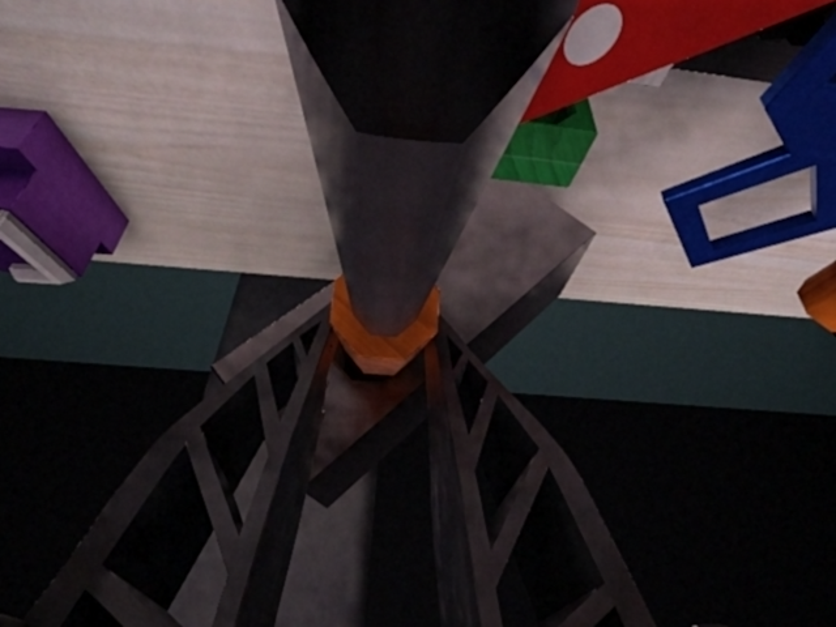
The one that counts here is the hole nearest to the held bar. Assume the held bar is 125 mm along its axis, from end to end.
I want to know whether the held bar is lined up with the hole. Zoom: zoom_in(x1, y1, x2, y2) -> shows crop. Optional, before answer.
zoom_in(250, 90, 590, 430)
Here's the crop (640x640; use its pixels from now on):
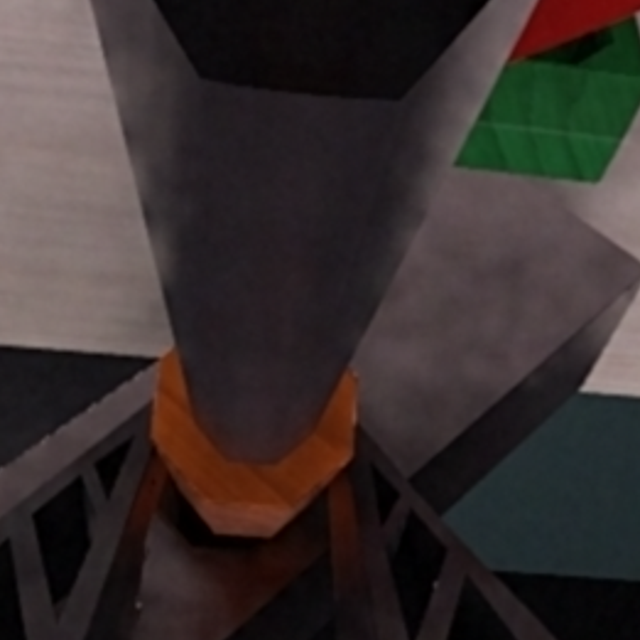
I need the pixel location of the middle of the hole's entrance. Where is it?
[227, 485]
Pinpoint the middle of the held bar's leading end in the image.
[248, 470]
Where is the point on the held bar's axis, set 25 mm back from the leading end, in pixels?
[252, 435]
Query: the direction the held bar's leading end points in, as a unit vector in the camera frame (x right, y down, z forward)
[-0.10, 0.20, 0.97]
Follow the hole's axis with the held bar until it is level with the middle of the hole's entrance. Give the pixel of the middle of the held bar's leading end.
[249, 483]
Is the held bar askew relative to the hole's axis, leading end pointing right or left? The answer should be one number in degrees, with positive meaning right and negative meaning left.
-1.2
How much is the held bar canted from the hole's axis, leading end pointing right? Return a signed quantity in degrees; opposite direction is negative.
-1.2
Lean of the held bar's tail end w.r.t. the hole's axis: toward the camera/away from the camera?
Toward
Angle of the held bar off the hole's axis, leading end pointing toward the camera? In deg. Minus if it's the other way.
-19.0
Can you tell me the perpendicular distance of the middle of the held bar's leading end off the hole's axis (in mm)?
3.0 mm
